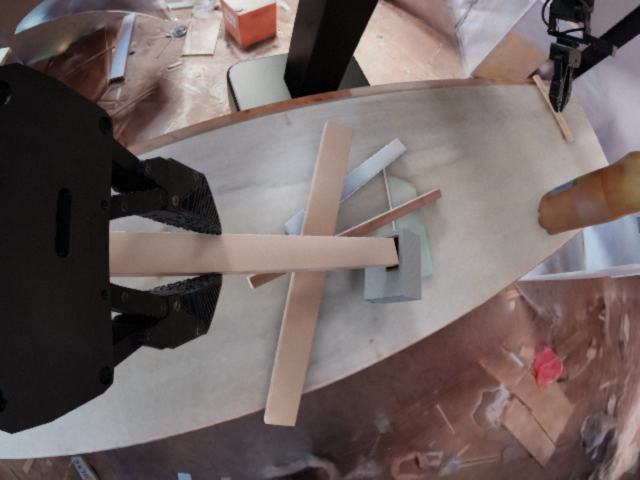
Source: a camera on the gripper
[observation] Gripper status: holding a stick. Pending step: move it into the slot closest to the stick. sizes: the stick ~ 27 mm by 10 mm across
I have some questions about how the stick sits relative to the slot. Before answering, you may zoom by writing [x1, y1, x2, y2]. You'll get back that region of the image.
[310, 180, 430, 300]
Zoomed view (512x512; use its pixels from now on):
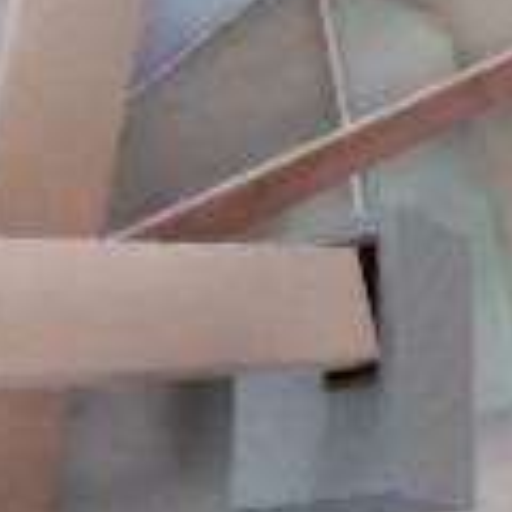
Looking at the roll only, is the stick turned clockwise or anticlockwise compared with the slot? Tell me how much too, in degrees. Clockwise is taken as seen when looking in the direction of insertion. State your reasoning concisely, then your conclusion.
Across its leading end, its midline runs from [340, 253] to [365, 363]
Matched to the slot, that would run from [344, 251] to [361, 364]
So it's rolled about 5° anticlockwise
So: anticlockwise, 5 deg
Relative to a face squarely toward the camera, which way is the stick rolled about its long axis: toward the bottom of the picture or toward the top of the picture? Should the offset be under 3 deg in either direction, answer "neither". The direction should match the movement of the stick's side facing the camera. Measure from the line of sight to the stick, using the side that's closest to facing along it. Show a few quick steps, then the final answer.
Across its leading end, its midline runs from [340, 253] to [365, 363]
Square to the camera, that would run from [351, 250] to [353, 365]
So it's rolled about 15° toward the top of the picture
So: up
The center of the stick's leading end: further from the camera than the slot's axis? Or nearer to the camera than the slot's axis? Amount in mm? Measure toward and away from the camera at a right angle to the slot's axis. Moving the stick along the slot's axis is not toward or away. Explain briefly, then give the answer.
Leading end at [352, 308], slot at [351, 313]
Gap along the axis ≈ 3.5 mm
Pushed straight in, it lands at [362, 311]
Its miss has a component of 9.7 px nearer to the camera
Scale that way ≈ 3.16 px/mm
Offset = 9.7 / 3.16 = 3.1 mm
So: nearer, 3.1 mm
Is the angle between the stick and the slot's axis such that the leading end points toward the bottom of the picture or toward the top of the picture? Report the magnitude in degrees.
up, 14 deg
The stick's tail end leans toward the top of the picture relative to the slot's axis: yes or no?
no
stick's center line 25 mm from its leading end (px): [279, 309]
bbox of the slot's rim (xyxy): [325, 242, 376, 383]
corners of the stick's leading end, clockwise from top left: [325, 259], [355, 246], [380, 358], [349, 369]
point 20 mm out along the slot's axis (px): [296, 293]
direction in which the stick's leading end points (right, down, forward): [0.82, 0.01, 0.58]
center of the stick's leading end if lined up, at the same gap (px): [342, 309]
